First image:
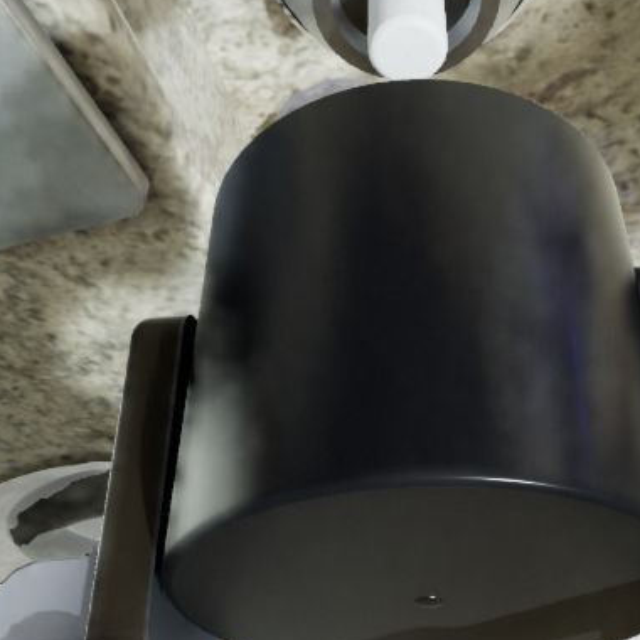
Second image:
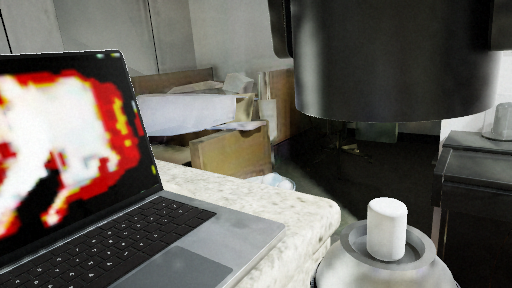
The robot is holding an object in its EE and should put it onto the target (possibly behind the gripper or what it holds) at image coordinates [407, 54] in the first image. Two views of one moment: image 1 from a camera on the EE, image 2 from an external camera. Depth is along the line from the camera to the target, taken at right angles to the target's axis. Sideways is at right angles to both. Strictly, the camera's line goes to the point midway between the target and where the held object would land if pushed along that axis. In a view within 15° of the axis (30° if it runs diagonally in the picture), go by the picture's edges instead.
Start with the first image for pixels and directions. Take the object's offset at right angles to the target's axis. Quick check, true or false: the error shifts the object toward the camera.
False
